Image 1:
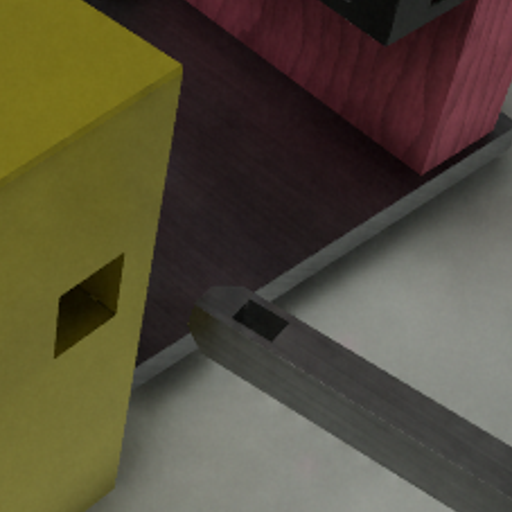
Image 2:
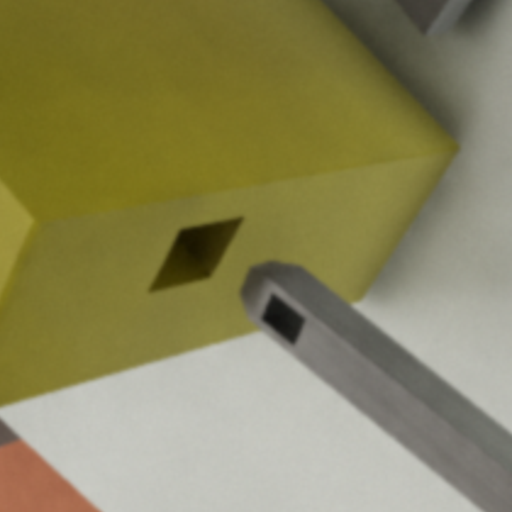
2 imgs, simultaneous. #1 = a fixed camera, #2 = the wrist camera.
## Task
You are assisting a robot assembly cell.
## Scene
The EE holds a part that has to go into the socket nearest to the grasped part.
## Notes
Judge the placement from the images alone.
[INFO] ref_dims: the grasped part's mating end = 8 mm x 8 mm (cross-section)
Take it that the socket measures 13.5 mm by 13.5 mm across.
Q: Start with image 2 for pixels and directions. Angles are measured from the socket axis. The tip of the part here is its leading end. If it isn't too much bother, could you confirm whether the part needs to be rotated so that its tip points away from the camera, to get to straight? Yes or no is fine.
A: No
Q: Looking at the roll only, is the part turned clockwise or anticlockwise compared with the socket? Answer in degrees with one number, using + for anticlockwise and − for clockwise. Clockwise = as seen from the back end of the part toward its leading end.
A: -2
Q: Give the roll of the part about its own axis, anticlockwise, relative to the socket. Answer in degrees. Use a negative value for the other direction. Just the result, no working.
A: -2
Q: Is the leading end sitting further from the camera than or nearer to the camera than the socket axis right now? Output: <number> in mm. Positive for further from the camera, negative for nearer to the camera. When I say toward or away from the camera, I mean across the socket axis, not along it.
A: -8.8
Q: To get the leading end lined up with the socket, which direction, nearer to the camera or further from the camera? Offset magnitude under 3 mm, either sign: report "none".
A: Further
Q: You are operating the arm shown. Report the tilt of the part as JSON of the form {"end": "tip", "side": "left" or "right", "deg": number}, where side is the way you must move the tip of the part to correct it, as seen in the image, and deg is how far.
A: {"end": "tip", "side": "right", "deg": 9}
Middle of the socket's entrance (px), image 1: (88, 306)
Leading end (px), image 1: (199, 306)
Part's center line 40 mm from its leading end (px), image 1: (444, 455)
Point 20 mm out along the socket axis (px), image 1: (189, 383)
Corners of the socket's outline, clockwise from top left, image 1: (59, 297), (125, 251), (116, 314), (53, 359)
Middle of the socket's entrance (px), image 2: (196, 254)
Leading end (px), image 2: (255, 276)
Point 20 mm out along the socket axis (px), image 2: (277, 346)
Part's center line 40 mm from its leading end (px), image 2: (459, 441)
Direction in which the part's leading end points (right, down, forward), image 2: [-0.76, -0.61, 0.24]
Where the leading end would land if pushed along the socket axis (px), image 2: (200, 215)
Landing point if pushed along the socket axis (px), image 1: (133, 257)
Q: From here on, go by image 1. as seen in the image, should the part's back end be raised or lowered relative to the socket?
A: it should be lowered.
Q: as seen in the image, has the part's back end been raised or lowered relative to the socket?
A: it's been raised.
